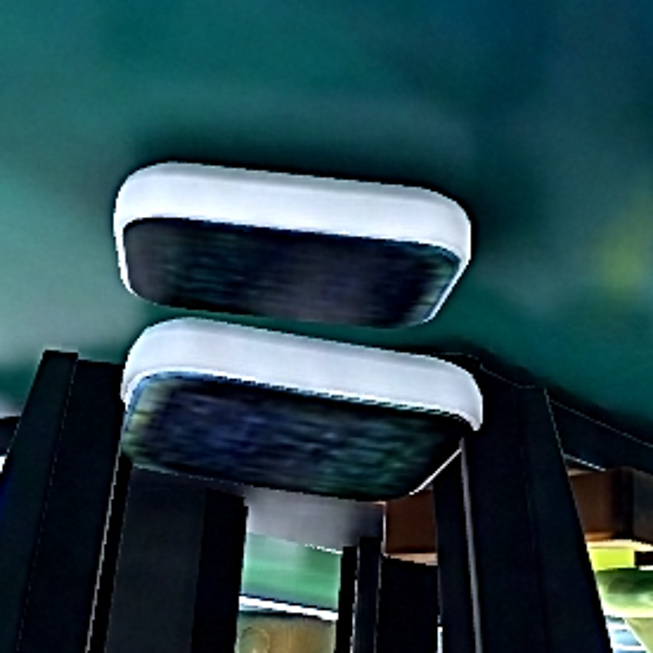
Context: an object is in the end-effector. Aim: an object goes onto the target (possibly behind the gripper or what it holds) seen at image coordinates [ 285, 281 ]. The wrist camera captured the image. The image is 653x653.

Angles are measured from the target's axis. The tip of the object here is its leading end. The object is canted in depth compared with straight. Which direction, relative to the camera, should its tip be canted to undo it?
Toward the camera
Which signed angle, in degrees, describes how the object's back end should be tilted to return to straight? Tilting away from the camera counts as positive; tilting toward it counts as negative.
+11°
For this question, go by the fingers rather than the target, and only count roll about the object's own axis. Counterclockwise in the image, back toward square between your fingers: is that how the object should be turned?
Yes
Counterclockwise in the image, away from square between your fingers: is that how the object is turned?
No
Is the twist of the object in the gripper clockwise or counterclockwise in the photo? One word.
clockwise
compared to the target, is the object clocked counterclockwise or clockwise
clockwise
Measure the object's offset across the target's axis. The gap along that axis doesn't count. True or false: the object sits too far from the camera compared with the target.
True
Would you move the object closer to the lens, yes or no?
Yes
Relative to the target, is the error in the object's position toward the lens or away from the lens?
Away from the lens
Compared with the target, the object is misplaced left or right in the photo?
Right
